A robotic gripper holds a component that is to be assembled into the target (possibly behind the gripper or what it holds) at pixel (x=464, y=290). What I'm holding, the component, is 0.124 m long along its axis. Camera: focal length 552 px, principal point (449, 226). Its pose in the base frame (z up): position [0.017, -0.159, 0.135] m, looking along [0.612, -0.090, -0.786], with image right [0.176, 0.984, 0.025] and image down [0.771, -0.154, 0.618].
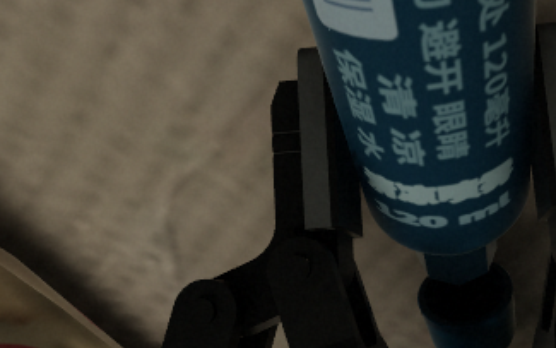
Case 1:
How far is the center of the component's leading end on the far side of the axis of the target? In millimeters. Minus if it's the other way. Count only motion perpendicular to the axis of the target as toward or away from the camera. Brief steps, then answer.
Leading end at (456, 251), target at (464, 290)
Gap along the axis ≈ 12.9 mm
Pushed straight in, it lands at (464, 284)
Its miss has a component of 5.5 px away from the camera
Scale that way ≈ 2.42 px/mm
Offset = 5.5 / 2.42 = 2.3 mm
So: 2.3
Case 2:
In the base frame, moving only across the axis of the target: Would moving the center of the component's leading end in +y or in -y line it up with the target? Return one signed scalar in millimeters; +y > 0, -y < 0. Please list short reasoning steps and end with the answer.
Move right ≈ -0.2 mm, along [0.00, 0.99, -0.11]
Move away from the camera ≈ -2.3 mm, along [0.00, -0.11, -0.99]
y: -0.2 × 0.99 + -2.3 × -0.11 = 0.1 mm
So: 0.1
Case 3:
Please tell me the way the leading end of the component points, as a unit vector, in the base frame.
[0.97, -0.08, -0.23]
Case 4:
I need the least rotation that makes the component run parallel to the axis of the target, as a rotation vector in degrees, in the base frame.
[0, -13, 4]
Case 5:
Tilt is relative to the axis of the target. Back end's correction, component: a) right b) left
b
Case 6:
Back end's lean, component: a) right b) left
a
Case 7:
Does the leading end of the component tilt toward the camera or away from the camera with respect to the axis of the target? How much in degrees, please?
Away, 14 degrees
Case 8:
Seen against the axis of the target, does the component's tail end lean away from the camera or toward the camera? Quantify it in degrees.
Toward, 14 degrees
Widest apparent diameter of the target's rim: 81 px
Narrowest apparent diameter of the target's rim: 58 px
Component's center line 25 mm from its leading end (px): (448, 191)
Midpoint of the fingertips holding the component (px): (434, 77)
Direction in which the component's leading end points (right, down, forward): [0.09, 0.62, 0.78]
